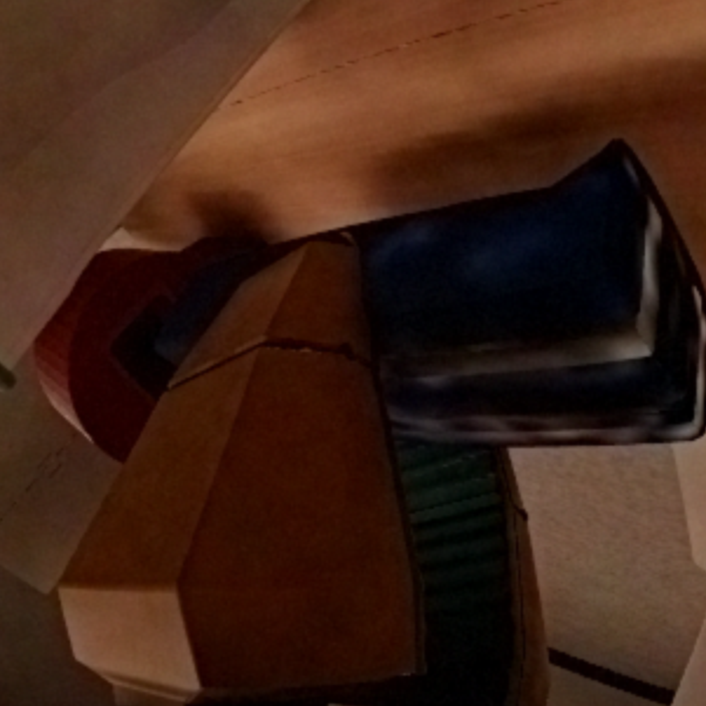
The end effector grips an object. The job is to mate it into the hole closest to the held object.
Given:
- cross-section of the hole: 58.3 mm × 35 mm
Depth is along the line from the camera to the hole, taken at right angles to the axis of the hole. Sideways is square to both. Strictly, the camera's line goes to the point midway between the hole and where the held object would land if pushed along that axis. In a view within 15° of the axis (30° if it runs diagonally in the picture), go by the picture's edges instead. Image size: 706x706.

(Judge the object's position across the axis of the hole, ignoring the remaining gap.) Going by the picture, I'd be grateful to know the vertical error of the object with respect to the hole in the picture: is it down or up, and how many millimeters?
Up, 11 mm
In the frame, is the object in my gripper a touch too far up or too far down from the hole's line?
up
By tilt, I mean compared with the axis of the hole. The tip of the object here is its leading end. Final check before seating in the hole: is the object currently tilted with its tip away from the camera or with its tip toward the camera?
It is tilted with its tip 6° away from the camera.
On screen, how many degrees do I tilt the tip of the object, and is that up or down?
12°, up
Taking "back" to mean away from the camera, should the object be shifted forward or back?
back
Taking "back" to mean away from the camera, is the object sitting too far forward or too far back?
too far forward
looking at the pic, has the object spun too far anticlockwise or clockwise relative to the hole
anticlockwise
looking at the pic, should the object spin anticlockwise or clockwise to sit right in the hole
clockwise
